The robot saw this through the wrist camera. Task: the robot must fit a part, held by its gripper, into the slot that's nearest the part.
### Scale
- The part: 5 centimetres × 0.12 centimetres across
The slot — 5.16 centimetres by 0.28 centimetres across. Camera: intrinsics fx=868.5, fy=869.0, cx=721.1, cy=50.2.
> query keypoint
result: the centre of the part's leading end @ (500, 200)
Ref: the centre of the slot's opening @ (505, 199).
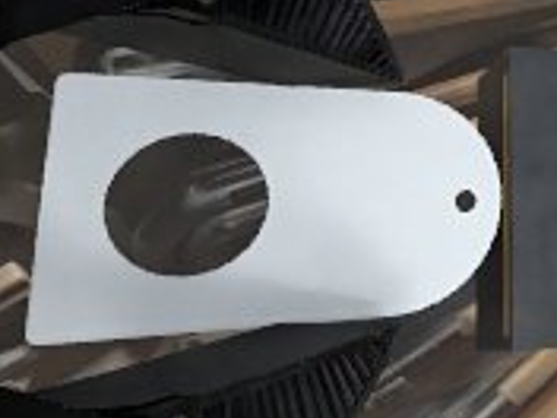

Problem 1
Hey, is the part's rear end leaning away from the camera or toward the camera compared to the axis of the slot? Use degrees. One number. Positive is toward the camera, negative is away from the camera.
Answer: +4

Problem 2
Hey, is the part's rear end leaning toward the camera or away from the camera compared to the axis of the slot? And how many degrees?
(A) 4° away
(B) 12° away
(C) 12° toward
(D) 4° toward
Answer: D

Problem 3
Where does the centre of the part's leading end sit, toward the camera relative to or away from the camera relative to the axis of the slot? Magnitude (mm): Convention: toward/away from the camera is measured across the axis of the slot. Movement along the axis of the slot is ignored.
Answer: Hard to tell from this view: probably between 5.0 mm toward and 6.0 mm away. A closer look or another angle would help.

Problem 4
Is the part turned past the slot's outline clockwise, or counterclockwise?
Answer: clockwise

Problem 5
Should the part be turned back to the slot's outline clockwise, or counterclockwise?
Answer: counterclockwise

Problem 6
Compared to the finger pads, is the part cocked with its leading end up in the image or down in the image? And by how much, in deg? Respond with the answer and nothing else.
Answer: Down, 1°
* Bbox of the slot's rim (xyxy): [503, 97, 508, 308]
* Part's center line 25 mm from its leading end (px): (394, 201)
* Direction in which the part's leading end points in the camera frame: [0.82, 0.09, 0.56]
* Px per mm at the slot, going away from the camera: 1.2
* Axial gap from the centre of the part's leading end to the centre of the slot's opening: 2.4 mm
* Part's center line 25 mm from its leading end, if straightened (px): (392, 201)
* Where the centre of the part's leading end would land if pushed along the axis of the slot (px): (510, 200)
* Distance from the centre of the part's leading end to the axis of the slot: 3.4 mm
